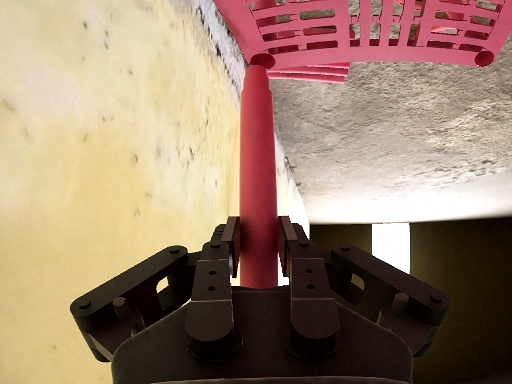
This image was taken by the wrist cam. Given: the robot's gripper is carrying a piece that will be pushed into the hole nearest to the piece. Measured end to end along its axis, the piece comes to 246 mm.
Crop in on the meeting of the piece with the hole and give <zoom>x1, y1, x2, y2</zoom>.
<zoom>180, 30, 310, 160</zoom>
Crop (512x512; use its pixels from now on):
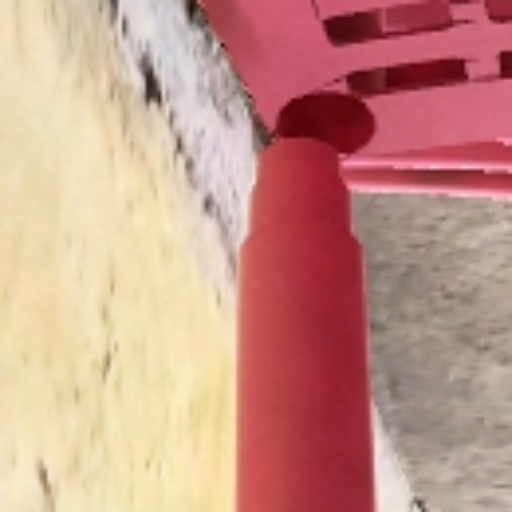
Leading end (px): [299, 165]
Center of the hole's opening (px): [326, 124]
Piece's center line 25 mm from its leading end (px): [300, 258]
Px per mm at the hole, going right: 4.7
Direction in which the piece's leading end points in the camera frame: [-0.01, -0.97, 0.26]
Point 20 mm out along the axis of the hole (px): [323, 195]
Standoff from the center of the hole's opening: 11 mm
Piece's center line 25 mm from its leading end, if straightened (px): [293, 260]
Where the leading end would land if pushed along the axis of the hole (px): [301, 129]
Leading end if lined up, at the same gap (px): [324, 161]
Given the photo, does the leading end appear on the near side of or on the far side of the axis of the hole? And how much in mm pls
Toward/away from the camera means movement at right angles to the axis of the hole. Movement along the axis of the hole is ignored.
2 mm to the far side
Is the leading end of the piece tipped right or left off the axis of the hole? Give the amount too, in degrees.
3° left
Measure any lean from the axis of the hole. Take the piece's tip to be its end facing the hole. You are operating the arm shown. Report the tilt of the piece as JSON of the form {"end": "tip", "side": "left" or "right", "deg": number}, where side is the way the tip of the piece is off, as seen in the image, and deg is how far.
{"end": "tip", "side": "left", "deg": 3}
